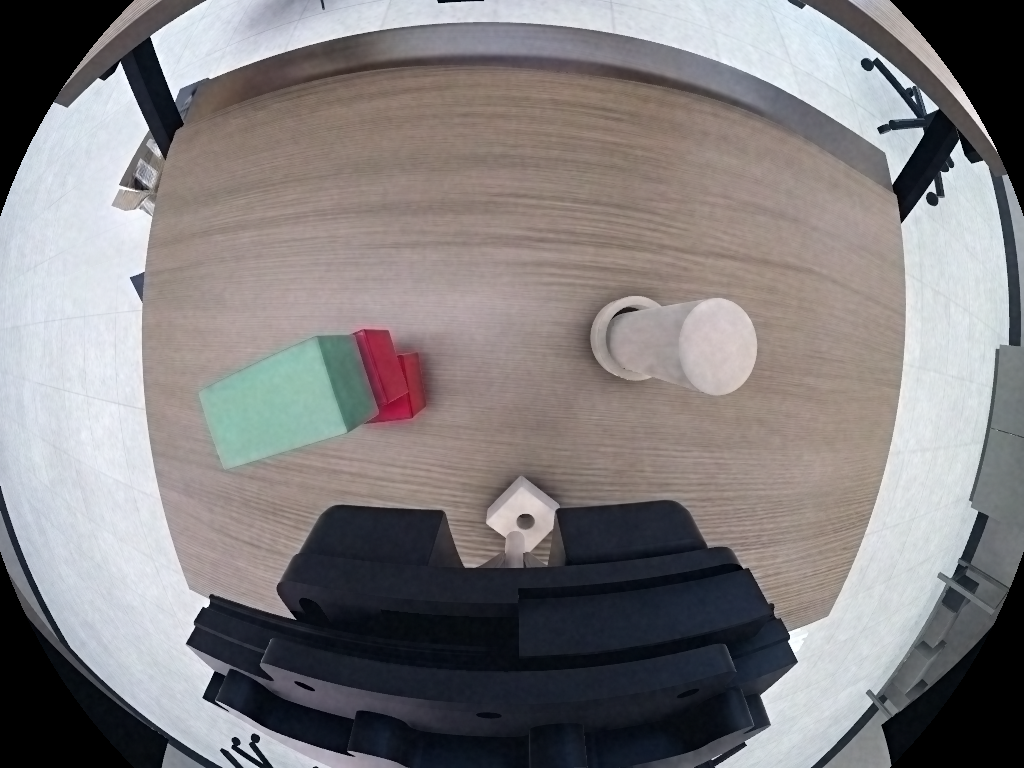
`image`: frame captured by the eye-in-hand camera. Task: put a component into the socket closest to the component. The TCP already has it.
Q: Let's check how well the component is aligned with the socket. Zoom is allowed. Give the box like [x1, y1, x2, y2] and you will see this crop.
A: [460, 500, 570, 610]
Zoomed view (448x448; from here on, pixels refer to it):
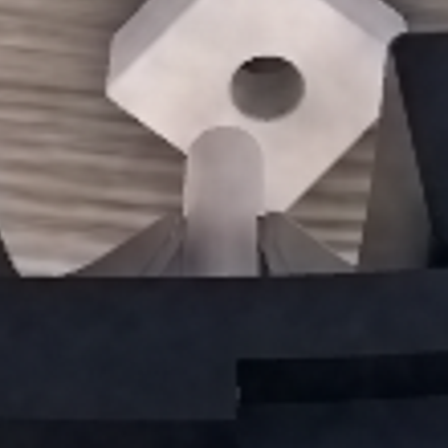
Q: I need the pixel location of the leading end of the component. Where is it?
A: (225, 158)
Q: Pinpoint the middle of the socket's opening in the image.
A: (267, 90)
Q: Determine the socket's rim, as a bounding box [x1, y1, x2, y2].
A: [230, 57, 304, 121]
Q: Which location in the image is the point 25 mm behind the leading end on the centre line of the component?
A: (223, 257)
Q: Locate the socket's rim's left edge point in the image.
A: (229, 91)
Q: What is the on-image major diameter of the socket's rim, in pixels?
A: 74 px
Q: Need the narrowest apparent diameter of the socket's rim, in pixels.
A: 63 px
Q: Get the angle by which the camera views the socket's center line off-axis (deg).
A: 29°
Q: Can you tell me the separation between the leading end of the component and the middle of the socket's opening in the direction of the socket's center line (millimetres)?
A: 16.6 mm
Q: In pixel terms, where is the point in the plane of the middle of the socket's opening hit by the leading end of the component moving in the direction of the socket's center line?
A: (224, 92)
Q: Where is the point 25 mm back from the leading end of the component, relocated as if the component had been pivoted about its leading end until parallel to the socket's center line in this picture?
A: (227, 279)
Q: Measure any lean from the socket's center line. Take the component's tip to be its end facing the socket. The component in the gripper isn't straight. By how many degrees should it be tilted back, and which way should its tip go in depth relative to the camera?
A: 6°, tip toward the camera
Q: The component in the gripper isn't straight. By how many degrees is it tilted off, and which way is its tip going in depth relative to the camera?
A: 6°, tip away from the camera
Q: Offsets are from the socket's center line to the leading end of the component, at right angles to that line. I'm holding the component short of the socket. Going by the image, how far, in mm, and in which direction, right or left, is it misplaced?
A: 5.5 mm, left
